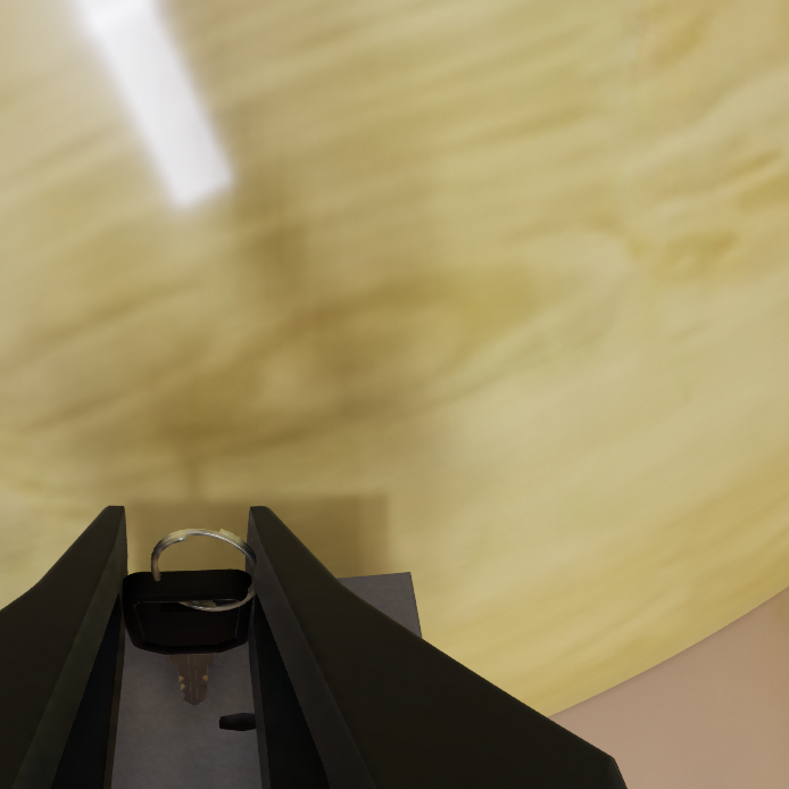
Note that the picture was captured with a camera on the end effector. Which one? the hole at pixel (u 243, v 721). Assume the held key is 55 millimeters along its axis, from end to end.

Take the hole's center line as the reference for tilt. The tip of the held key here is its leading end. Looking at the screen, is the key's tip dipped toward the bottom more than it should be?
Yes
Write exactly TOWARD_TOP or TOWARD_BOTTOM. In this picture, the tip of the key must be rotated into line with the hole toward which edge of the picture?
TOWARD_TOP
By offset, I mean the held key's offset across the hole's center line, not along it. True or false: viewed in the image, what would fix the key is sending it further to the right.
True
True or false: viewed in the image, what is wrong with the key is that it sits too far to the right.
False
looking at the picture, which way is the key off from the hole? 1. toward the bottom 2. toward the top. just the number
2
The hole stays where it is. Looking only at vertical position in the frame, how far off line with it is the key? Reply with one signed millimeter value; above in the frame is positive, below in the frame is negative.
+3.0 mm
